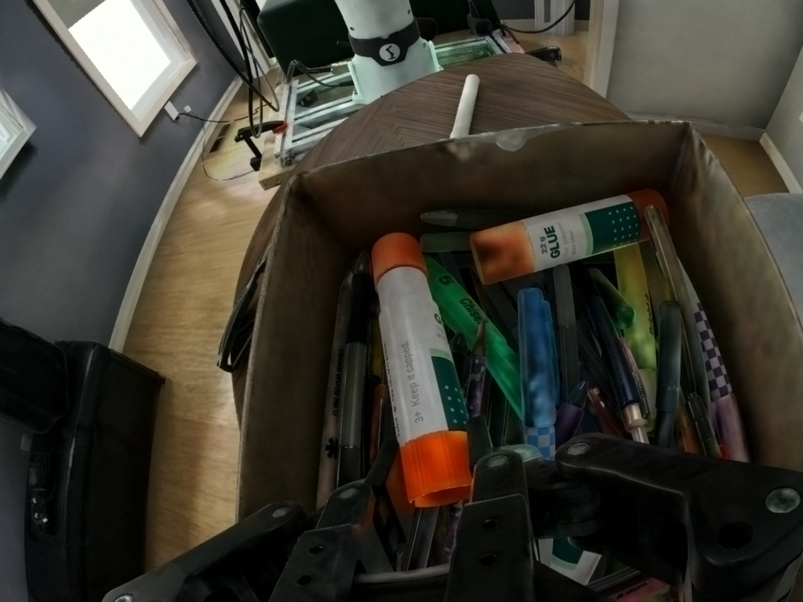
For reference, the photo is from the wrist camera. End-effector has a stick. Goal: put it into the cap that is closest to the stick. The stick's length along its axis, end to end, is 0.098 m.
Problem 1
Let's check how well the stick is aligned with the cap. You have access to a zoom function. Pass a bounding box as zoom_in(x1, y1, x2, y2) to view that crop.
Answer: zoom_in(280, 220, 510, 450)
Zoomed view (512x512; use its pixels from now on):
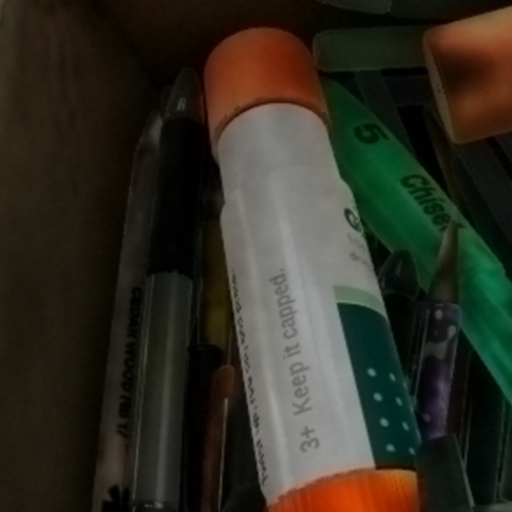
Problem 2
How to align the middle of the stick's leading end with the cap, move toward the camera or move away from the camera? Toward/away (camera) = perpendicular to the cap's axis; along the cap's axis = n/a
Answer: away
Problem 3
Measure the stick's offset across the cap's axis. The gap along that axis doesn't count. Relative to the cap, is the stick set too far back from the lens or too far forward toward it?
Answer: Too far forward toward the lens, 1.5 mm.
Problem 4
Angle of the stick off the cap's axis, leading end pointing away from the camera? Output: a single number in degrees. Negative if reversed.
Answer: 0
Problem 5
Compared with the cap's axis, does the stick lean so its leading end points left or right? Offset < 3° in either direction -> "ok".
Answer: ok
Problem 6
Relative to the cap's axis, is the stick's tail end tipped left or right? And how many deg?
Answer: 1° right
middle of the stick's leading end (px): (272,145)
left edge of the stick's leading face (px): (218,156)
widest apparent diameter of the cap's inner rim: 112 px
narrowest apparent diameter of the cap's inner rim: 78 px
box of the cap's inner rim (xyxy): [216, 100, 328, 181]
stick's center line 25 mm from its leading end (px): (292,235)
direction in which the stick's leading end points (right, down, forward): [-0.15, -0.72, 0.68]
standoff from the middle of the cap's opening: 2.2 mm
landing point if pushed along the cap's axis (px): (271,137)
